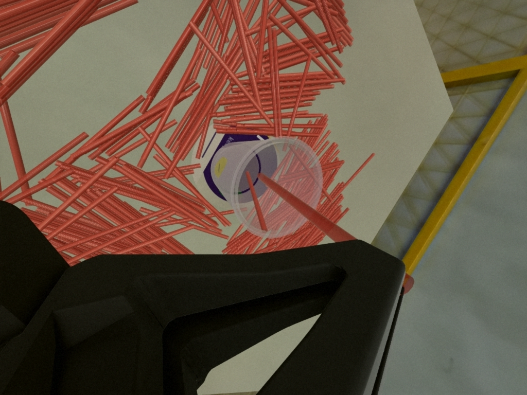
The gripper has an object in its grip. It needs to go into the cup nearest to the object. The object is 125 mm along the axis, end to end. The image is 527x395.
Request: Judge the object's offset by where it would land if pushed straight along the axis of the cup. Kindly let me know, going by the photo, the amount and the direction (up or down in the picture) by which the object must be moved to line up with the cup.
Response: Down, 3.8 mm
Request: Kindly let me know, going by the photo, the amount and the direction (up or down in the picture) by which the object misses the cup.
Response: Up, 3.8 mm
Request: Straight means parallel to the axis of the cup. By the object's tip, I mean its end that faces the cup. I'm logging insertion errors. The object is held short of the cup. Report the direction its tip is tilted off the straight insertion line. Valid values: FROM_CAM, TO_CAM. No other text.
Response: FROM_CAM
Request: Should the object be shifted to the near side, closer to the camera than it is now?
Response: No
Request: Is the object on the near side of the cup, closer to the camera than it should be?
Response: Yes
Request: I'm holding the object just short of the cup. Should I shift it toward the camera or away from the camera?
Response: I should shift it away from the camera.
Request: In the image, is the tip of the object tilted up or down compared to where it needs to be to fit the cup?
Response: up
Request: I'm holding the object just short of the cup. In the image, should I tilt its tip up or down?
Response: Down
